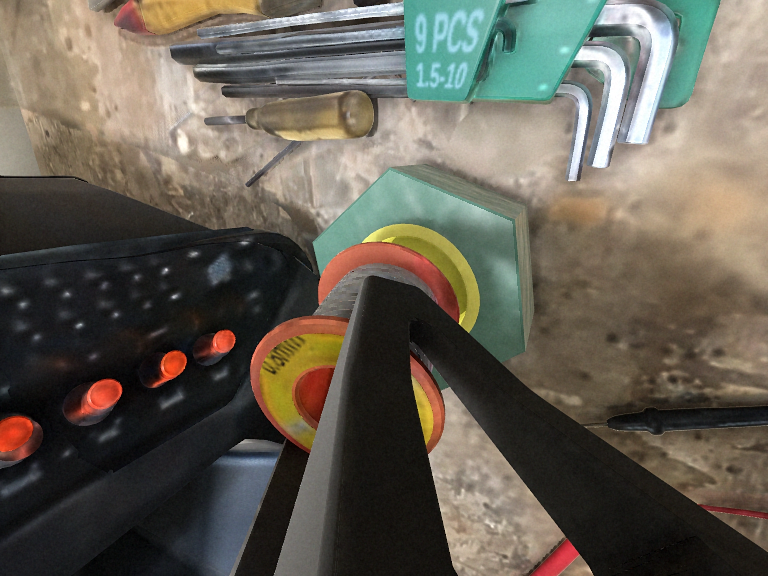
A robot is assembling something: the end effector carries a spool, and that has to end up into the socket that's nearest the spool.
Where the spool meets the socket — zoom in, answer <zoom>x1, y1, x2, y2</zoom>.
<zoom>280, 150, 540, 410</zoom>
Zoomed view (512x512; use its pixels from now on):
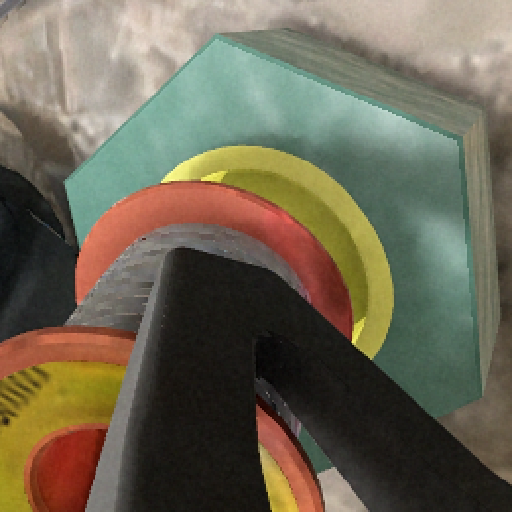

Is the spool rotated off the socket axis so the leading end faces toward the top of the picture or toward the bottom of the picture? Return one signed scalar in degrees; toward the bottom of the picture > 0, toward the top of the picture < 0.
-10

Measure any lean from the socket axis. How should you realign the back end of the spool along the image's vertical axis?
Tilt it up

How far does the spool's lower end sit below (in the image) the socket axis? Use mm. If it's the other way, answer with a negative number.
-7

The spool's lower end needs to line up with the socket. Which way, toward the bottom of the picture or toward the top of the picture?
down

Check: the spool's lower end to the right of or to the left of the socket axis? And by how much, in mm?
5 mm right

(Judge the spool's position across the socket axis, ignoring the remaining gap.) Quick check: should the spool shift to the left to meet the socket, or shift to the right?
It should shift to the left.

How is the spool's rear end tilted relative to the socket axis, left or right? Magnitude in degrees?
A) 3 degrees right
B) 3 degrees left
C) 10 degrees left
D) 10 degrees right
D

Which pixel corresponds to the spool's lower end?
(211, 307)

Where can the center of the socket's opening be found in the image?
(254, 280)

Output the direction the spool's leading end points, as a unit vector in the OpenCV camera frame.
[0.25, -0.49, 0.83]

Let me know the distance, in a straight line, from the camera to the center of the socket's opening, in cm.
15.4 cm

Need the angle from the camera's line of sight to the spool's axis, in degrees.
36

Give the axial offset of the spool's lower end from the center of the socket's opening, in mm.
32

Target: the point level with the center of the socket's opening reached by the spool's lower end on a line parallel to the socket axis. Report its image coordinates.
(277, 250)

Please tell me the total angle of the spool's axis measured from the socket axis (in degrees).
14
